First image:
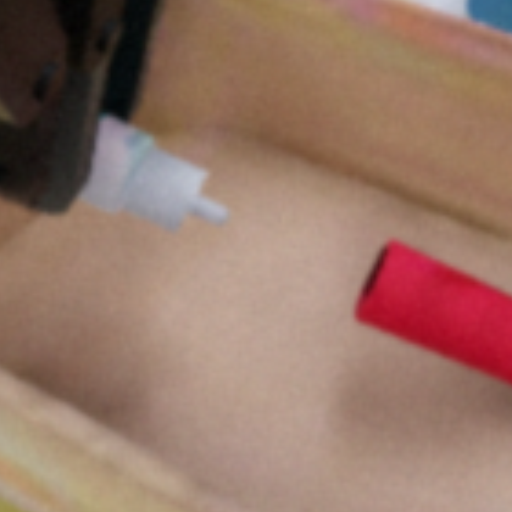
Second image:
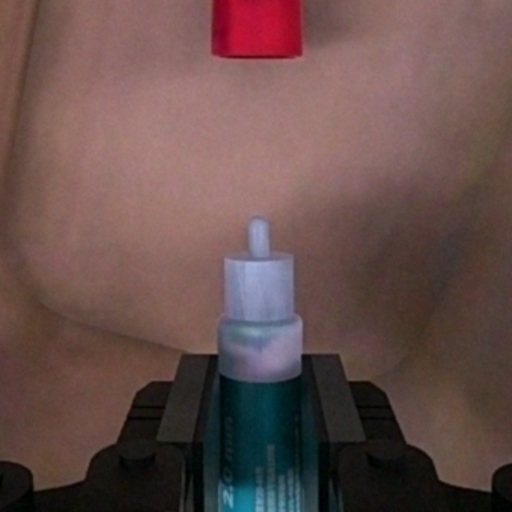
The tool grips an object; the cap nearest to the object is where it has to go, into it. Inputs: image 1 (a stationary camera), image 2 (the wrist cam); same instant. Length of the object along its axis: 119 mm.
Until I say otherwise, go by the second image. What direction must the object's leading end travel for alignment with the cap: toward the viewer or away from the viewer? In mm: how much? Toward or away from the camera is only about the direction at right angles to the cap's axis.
1.7 mm toward
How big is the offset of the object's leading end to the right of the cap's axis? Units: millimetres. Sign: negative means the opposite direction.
0.1
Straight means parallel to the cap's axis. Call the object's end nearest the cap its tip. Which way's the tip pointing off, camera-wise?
Away from the camera.
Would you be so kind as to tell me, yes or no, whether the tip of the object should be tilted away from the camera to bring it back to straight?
No
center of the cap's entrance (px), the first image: (372, 278)
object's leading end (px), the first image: (228, 220)
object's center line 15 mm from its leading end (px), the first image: (151, 183)
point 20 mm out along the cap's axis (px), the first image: (272, 233)
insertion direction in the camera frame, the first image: [0.90, 0.43, 0.11]
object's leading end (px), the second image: (258, 215)
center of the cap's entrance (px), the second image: (257, 56)
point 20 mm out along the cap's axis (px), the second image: (257, 170)
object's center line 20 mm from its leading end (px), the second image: (259, 327)
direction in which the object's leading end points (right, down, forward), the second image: [-0.01, -1.00, 0.01]
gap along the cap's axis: 28.2 mm
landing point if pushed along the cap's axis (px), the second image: (257, 57)
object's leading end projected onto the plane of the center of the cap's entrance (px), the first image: (369, 284)
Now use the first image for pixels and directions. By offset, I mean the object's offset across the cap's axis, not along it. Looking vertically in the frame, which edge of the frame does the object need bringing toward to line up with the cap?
The top edge
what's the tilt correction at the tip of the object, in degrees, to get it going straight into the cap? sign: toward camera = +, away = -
+2°
